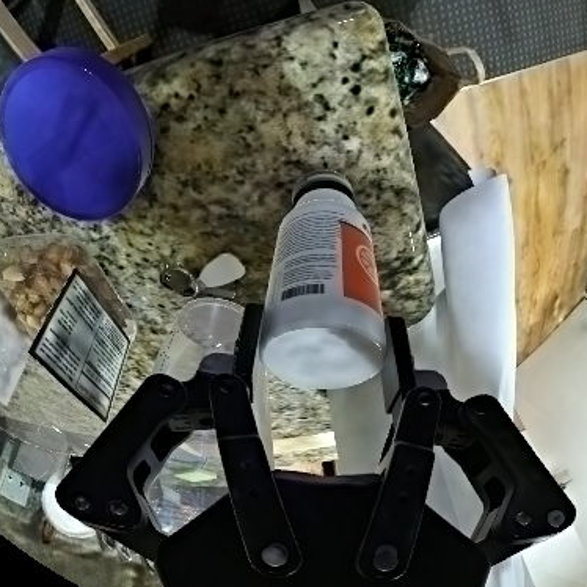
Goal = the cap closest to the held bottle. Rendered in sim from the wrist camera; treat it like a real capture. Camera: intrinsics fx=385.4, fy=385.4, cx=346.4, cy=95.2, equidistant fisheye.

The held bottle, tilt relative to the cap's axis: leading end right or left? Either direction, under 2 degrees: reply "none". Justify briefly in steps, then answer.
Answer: Leading end at (325, 214)
50 mm back along its center line: (324, 272)
If it were straight, that would be at (334, 272)
The difference has a component of 10.2 px left
At about 2.06 px/mm, that's 10.2 / 2.06 = 5.0 mm
Its tail end leans asin(5.0 / 50) = 6° that way, so its leading end points right
Answer: right

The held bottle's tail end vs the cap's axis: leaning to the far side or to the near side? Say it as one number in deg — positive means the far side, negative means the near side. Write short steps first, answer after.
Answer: Leading end at (325, 214)
50 mm back along its center line: (324, 272)
If it were straight, that would be at (334, 272)
The difference has a component of 1.7 px to the near side
At about 1.43 px/mm, that's 1.7 / 1.43 = 1.2 mm
Its tail end leans asin(1.2 / 50) = 1° that way, so its leading end points to the far side
Answer: -1

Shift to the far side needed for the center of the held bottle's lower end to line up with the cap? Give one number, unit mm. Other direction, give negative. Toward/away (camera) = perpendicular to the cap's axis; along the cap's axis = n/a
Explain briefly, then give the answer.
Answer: Leading end at (325, 214), cap at (324, 207)
Gap along the axis ≈ 12.7 mm
Pushed straight in, it lands at (323, 202)
Its miss has a component of 4.2 px to the near side
Scale that way ≈ 1.31 px/mm
Offset = 4.2 / 1.31 = 3.2 mm
Answer: 3.2

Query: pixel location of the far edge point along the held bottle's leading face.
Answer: (329, 238)

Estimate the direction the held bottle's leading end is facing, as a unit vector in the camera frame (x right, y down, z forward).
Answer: [-0.03, -0.30, 0.95]

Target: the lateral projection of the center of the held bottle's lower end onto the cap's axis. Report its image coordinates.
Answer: (326, 218)

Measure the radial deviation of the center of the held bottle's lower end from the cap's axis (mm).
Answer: 3.2 mm
